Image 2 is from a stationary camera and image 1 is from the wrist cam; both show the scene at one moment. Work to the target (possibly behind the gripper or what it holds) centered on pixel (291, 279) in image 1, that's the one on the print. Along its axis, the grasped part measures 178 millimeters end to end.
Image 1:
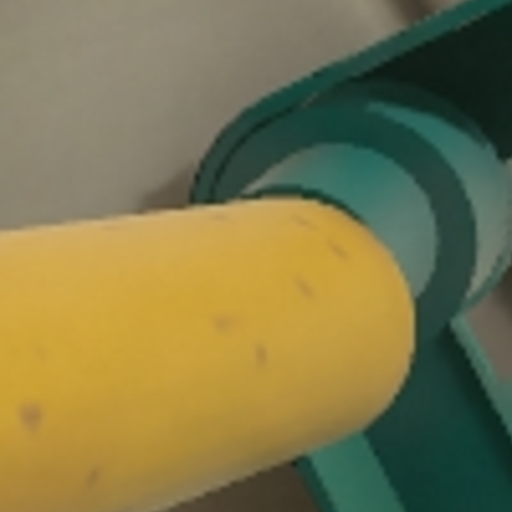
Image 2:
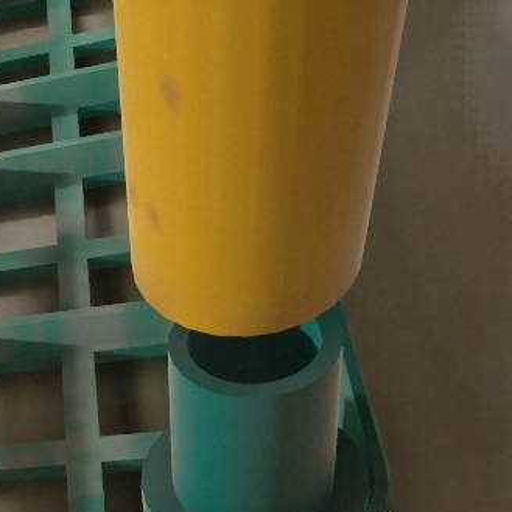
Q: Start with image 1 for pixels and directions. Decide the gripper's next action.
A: Tilt the grasped part's back end 4° to the right and 6° toward the bottom of the picture, pivoting on its leading end. Move the grasped part 2 mm to the left and 2 mm toward the top of the picture. Then guide it straight on.
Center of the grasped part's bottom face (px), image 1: [289, 321]
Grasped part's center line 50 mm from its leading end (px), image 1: [80, 374]
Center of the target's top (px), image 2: [253, 339]
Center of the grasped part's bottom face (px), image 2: [242, 254]
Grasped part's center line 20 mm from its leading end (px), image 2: [250, 87]
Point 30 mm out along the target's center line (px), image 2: [257, 73]
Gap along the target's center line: 9 mm
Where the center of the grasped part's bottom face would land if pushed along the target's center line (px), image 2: [242, 324]
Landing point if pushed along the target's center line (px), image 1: [312, 300]
